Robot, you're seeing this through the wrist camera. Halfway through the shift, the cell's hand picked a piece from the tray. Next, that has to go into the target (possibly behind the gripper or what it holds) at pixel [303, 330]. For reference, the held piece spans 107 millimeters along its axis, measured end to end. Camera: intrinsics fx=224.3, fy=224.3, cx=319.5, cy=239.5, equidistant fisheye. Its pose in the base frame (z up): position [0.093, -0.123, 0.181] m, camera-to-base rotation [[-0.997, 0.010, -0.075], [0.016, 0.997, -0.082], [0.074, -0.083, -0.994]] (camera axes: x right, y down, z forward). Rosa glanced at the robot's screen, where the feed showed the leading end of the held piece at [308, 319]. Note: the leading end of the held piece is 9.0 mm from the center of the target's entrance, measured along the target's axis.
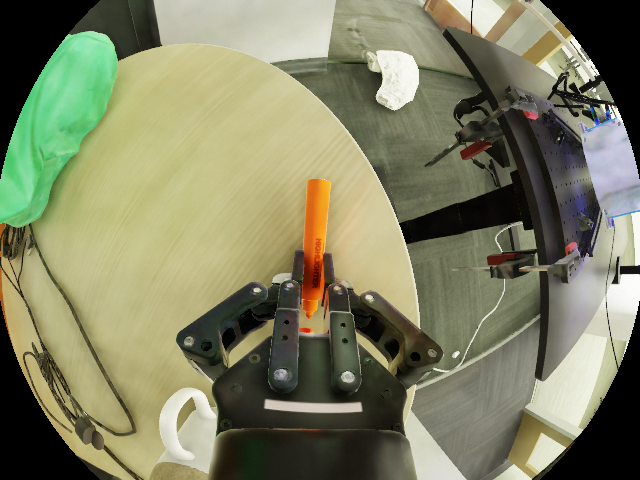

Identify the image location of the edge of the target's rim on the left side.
[295, 330]
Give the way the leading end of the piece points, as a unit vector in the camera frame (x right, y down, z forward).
[-0.07, 1.00, 0.01]
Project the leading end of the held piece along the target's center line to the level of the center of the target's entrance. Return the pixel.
[309, 330]
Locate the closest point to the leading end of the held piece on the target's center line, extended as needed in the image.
[302, 319]
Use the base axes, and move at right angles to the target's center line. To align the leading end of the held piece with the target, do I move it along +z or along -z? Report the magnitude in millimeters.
Hard to tell from this view: somewhere between 3.0 mm -z and 8.0 mm +z. I'd look again from closer, or from another side.
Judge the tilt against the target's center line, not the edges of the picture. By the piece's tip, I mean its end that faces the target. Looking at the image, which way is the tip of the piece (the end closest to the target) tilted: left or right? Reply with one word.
left
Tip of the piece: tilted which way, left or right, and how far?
5° to the left
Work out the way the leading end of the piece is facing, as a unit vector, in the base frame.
[0.08, 0.99, -0.09]
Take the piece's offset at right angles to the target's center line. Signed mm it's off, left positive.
-4.7 mm
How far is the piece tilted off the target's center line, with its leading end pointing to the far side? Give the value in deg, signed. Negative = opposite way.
5
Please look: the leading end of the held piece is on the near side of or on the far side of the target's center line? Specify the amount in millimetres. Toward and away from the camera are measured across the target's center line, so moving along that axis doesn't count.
Can't tell exactly from this view: somewhere between 5.0 mm to the near side and 6.0 mm to the far side. A closer look or another angle would help.
